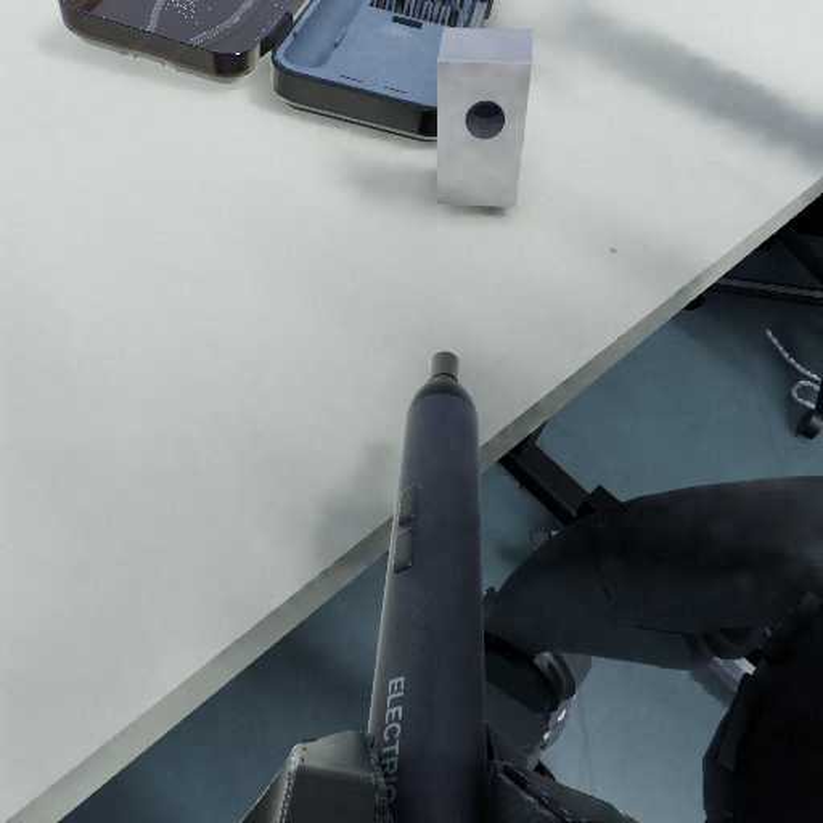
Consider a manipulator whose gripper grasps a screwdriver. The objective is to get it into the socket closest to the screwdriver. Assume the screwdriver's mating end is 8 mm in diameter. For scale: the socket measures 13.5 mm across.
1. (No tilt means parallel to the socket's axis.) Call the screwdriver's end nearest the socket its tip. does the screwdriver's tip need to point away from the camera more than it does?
no
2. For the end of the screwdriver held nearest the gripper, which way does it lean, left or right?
right
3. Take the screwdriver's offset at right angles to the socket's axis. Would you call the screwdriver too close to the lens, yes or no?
No
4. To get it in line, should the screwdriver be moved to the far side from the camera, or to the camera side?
To the camera side, 7.7 mm.
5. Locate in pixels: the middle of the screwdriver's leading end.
[444, 363]
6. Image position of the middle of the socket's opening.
[485, 120]
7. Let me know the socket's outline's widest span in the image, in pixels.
40 px
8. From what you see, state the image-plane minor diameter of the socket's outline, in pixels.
38 px
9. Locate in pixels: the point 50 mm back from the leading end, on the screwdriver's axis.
[437, 505]
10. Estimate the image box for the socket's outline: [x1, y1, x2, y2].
[465, 100, 504, 139]
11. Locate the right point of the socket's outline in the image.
[505, 121]
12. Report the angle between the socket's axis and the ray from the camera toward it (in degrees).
28°
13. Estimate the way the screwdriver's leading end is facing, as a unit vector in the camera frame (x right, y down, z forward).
[0.07, -0.60, 0.80]
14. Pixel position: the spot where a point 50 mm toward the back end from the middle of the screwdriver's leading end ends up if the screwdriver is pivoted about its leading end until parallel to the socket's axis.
[424, 542]
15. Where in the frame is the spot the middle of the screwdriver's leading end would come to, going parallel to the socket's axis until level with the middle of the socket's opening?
[469, 140]
